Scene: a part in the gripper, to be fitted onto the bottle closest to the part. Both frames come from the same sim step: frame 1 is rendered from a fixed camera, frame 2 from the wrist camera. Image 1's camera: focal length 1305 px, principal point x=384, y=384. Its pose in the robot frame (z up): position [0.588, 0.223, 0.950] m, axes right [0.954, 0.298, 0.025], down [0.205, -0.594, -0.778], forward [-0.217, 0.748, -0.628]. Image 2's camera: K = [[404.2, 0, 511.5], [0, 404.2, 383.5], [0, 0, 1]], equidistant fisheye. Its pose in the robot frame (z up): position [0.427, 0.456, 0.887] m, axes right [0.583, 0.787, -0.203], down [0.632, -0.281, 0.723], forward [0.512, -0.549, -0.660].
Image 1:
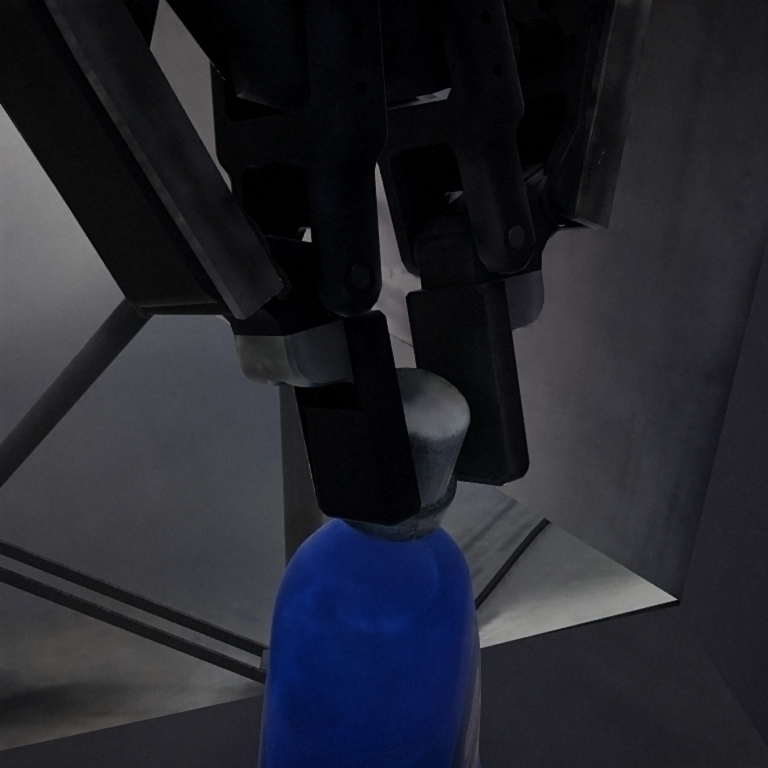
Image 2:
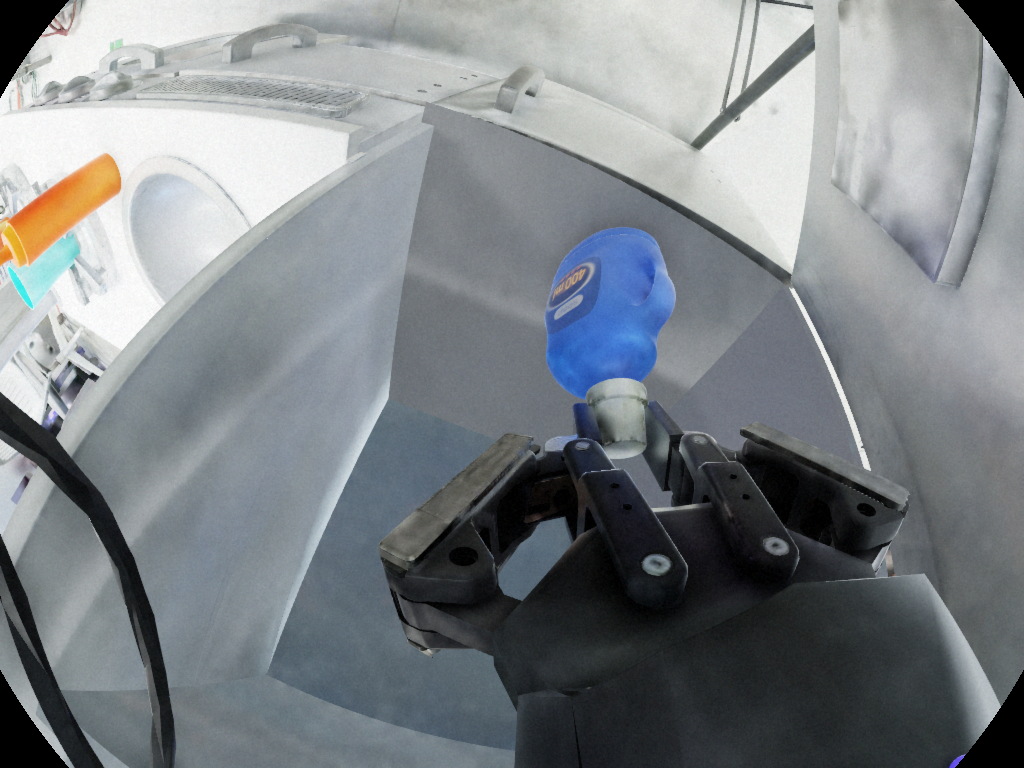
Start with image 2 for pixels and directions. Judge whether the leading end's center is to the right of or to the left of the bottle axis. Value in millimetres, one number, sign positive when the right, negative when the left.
5.6
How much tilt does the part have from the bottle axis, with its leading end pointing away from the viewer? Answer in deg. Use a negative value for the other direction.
-12
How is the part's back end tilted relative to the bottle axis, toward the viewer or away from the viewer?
away
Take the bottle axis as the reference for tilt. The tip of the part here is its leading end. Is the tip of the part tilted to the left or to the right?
The tip is tilted to the left.
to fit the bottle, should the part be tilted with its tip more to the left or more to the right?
right
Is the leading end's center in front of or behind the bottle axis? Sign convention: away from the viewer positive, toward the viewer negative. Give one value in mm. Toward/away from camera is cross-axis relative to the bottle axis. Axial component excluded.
-4.1
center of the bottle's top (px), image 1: x=376, y=545
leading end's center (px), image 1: x=384, y=492
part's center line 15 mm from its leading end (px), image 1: x=405, y=439
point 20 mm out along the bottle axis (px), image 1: x=379, y=469
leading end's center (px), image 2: x=615, y=394
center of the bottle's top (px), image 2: x=603, y=386
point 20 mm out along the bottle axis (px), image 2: x=600, y=423
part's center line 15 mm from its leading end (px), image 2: x=619, y=427
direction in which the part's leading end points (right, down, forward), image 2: [0.03, -0.85, 0.53]
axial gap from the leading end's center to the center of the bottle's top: 7.6 mm
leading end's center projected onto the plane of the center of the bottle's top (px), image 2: x=616, y=381
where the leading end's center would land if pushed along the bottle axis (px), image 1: x=383, y=520
